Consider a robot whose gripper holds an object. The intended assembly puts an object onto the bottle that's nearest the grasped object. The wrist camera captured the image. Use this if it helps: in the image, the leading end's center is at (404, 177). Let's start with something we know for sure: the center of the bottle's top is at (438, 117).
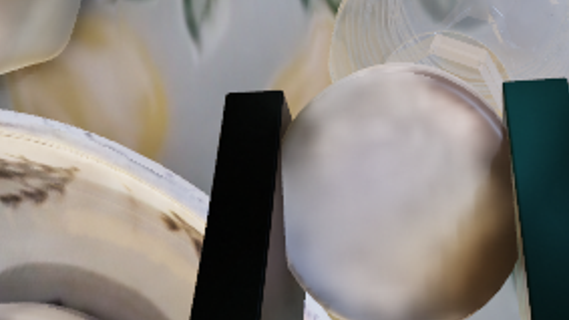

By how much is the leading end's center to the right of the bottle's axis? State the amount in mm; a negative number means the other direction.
-2
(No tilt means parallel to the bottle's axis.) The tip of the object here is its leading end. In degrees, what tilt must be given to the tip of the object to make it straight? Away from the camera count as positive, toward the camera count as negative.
-9.4°
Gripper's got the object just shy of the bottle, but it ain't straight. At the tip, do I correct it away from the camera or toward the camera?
Toward
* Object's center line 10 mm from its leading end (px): (399, 194)
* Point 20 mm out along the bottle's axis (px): (425, 157)
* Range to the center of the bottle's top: 13.4 cm
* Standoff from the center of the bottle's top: 29 mm
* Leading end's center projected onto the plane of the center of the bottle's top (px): (428, 114)
